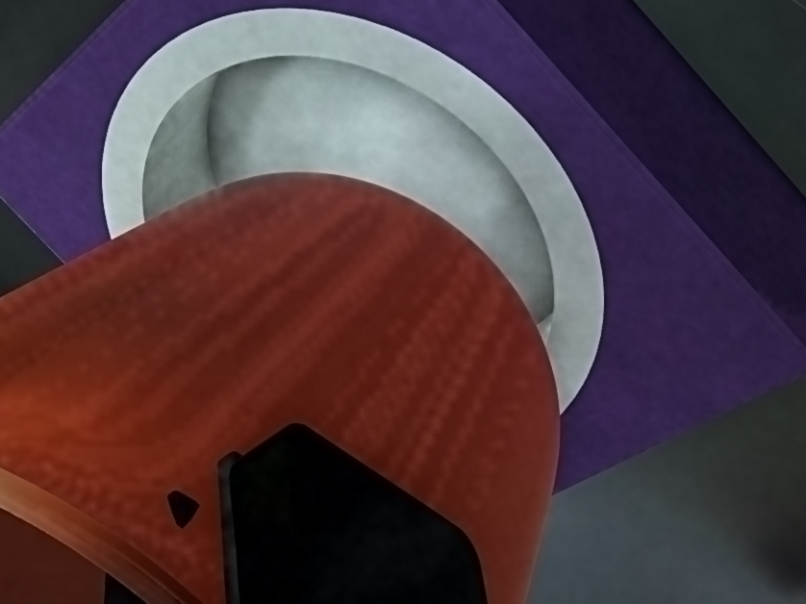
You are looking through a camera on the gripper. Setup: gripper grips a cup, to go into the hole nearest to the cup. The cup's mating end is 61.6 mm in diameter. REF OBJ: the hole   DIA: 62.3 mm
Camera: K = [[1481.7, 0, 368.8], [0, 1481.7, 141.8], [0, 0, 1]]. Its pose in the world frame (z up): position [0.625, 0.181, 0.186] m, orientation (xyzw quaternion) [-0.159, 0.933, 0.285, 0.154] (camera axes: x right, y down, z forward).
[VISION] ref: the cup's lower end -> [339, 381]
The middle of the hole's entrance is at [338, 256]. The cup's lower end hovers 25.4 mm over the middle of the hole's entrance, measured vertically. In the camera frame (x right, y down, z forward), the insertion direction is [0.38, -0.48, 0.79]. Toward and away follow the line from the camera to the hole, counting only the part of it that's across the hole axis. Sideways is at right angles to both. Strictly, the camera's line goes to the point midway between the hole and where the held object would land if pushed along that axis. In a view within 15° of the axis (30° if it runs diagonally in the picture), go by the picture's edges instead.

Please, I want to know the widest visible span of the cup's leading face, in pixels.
457 px
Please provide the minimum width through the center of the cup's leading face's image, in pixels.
370 px
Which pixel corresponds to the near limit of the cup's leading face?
[456, 219]
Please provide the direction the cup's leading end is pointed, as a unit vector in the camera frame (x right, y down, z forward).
[0.35, -0.33, 0.88]
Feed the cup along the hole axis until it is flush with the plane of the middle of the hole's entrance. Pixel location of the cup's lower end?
[412, 268]
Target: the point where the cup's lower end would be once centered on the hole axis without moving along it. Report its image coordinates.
[259, 365]
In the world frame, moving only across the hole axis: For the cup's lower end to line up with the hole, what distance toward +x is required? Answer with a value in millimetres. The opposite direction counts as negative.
10
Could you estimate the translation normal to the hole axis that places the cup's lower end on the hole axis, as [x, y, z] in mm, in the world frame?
[10.5, 3.5, 0.0]
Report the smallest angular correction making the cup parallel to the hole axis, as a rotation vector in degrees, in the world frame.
[-10, -1, 0]
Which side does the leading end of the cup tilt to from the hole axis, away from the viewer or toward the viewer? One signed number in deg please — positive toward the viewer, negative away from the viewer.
-10
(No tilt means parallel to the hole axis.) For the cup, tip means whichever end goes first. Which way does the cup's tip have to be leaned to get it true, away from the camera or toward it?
Toward
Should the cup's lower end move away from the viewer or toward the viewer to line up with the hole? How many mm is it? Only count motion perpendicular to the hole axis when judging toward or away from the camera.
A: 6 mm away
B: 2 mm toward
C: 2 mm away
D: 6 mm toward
A
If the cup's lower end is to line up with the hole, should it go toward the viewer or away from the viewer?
away
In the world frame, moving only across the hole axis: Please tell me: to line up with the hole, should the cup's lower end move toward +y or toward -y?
+y
